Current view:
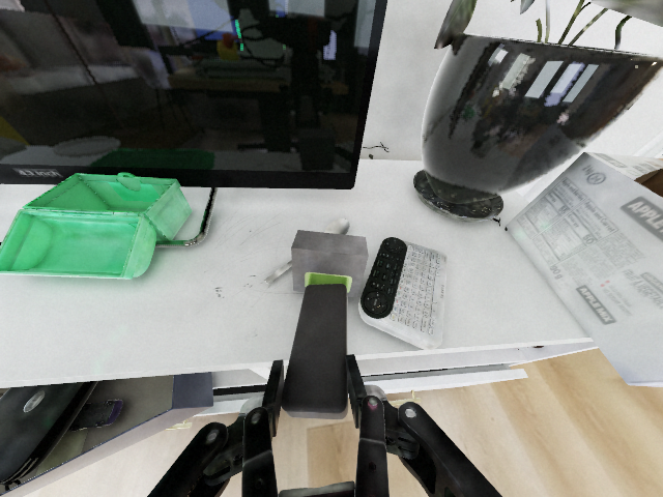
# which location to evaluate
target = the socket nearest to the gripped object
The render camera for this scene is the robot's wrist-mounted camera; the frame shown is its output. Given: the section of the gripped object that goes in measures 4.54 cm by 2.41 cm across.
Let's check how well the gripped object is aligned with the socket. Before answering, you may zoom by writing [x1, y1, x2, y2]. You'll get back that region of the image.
[190, 230, 430, 470]
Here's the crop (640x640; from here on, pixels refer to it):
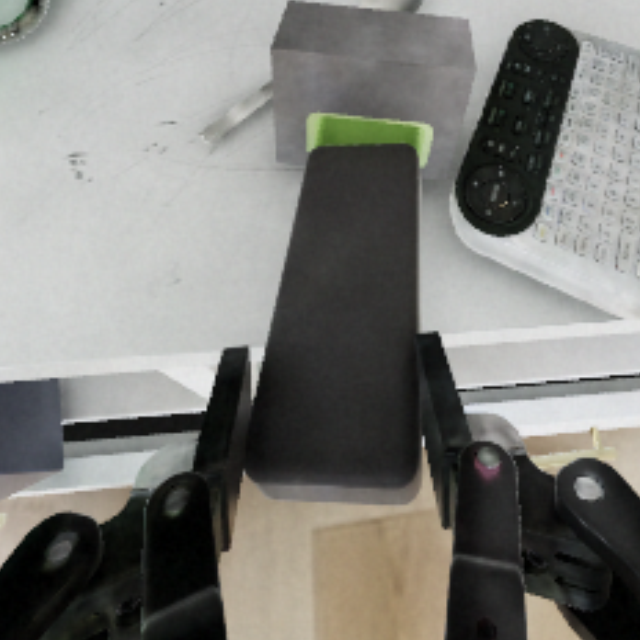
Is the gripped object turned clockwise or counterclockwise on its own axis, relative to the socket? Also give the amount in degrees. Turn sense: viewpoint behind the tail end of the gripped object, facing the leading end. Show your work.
Across its leading end, its midline runs from (318, 160) to (414, 158)
Matched to the socket, that would run from (317, 154) to (414, 164)
So it's rolled about 11° counterclockwise
=> Counterclockwise, 11 deg
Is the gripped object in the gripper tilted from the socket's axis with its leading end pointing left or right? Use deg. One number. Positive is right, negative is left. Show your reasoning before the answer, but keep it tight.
Leading end at (366, 159)
50 mm back along its center line: (354, 272)
If it were straight, that would be at (355, 271)
The difference has a component of 0.3 px left
At about 2.9 px/mm, that's 0.3 / 2.9 = 0.1 mm
Its tail end leans asin(0.1 / 50) = 0° that way
=> 0
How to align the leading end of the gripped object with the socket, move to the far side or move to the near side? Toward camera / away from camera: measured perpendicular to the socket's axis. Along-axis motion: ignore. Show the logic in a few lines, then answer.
Leading end at (366, 159), socket at (368, 141)
Gap along the axis ≈ 5.9 mm
Pushed straight in, it lands at (367, 148)
Its miss has a component of 7.3 px to the far side
Scale that way ≈ 1.59 px/mm
Offset = 7.3 / 1.59 = 4.6 mm
=> Near side
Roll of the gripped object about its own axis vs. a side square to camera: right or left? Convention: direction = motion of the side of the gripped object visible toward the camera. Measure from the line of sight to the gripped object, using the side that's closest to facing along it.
Left
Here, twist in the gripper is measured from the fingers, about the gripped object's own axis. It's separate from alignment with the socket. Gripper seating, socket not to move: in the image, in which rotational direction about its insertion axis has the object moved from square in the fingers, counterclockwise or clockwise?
Counterclockwise
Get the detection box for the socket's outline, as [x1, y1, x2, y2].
[314, 115, 426, 166]
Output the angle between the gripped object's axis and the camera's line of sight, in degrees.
50 deg
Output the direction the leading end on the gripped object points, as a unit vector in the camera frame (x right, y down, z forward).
[0.06, -0.61, 0.79]
